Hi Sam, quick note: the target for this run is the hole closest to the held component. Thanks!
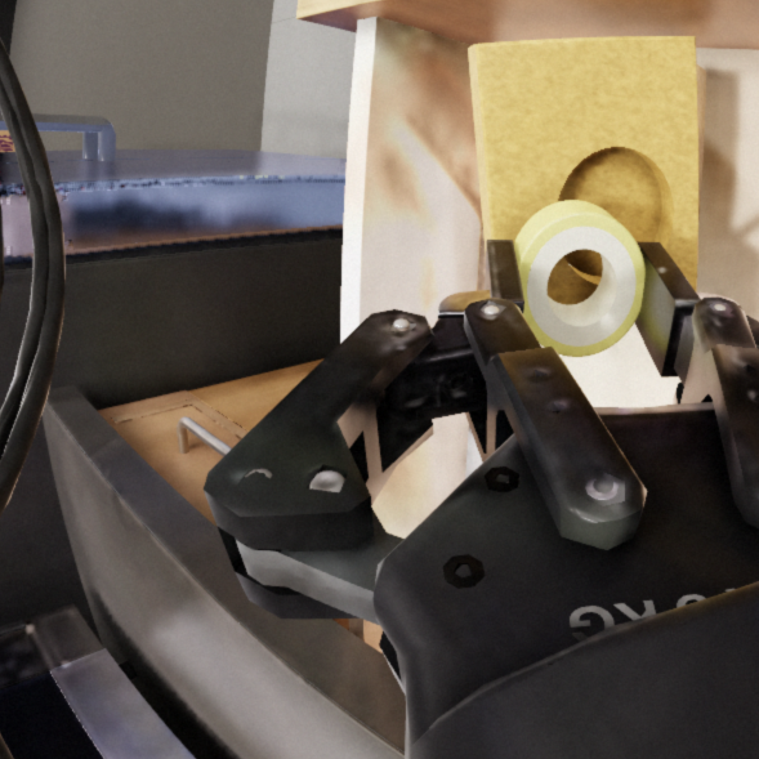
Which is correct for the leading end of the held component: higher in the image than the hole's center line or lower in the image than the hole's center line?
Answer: lower
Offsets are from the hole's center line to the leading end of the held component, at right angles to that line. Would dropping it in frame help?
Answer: No
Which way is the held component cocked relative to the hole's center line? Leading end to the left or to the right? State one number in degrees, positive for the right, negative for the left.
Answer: 4
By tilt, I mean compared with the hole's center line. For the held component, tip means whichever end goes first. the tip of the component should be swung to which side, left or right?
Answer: left
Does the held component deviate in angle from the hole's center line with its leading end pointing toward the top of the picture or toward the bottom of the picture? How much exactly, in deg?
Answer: up, 1°
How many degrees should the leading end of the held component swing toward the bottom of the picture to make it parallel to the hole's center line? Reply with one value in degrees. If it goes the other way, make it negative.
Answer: 1
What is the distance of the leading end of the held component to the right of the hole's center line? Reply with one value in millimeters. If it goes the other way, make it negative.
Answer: -16.8
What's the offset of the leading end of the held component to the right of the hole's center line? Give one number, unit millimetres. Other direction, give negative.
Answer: -16.8
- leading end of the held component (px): [570, 269]
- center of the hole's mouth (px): [616, 218]
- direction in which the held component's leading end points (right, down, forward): [-0.06, -0.33, 0.94]
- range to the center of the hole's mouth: 18.6 cm
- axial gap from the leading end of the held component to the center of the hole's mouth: 11.0 mm
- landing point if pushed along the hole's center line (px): [561, 258]
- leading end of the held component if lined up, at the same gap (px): [628, 227]
